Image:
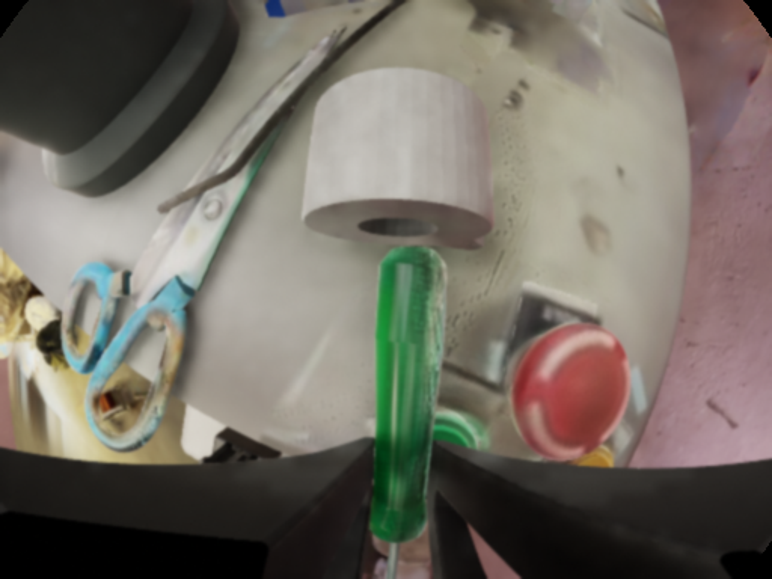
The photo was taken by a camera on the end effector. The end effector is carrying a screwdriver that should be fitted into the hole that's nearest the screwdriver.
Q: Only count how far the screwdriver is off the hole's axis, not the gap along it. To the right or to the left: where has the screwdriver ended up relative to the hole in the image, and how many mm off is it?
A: To the right, 3.8 mm
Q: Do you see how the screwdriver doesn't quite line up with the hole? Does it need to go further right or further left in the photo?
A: It needs to go further left.
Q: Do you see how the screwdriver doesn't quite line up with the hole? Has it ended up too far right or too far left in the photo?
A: It's ended up too far right.
